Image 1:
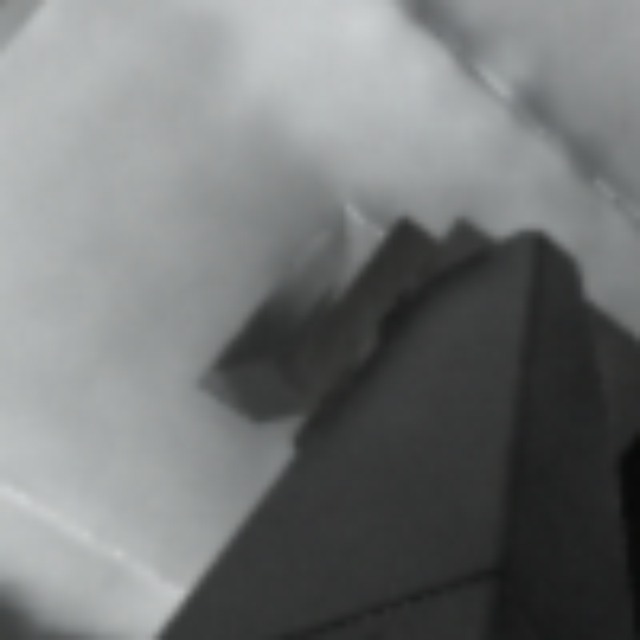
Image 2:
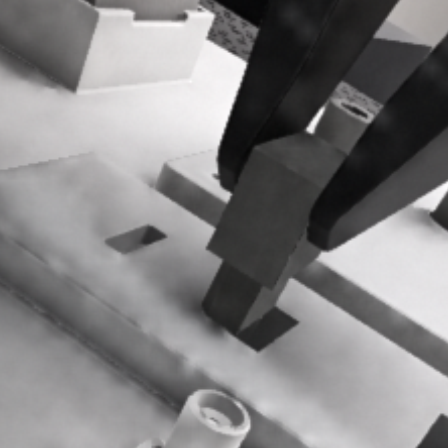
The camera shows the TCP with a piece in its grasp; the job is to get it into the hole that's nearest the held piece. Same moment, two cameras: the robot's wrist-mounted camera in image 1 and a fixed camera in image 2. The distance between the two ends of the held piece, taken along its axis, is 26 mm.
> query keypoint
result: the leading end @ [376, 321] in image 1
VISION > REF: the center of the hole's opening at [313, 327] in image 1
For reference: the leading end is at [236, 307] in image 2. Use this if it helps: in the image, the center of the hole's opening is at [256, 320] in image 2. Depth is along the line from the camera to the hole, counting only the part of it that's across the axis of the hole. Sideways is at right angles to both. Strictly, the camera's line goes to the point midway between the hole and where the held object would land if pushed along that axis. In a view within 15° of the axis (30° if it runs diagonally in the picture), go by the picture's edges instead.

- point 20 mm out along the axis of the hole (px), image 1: [417, 432]
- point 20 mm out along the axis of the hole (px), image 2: [315, 213]
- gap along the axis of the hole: 2 mm
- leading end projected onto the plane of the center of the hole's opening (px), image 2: [232, 315]
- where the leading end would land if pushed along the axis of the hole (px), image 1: [368, 314]
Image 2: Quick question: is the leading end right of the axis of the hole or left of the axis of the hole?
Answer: left
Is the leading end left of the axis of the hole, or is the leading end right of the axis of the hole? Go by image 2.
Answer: left
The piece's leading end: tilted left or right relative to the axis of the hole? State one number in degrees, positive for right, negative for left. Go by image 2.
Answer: 0.1
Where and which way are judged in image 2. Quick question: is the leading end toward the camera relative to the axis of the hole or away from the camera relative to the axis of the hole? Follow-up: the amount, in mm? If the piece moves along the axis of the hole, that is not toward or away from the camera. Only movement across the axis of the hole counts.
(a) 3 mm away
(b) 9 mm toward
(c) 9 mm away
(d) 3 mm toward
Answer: d
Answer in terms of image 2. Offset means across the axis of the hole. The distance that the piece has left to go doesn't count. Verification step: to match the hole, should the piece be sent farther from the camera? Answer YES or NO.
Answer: YES
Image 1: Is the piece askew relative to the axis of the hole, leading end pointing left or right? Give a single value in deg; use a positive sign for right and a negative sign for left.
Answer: -0.9
